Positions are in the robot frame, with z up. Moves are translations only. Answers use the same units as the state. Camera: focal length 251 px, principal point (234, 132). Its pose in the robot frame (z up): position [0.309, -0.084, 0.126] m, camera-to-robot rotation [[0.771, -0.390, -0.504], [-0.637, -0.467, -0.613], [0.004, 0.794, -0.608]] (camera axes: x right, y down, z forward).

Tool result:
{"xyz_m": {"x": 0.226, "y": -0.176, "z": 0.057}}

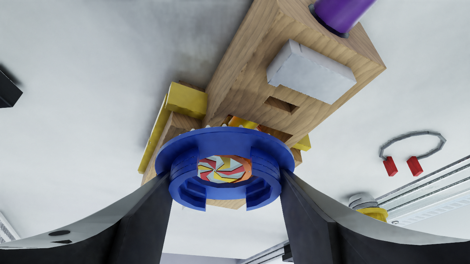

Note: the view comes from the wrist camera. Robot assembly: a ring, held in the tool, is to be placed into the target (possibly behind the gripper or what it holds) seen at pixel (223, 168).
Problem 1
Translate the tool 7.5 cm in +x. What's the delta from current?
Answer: {"x": 0.075, "y": 0.000, "z": 0.000}
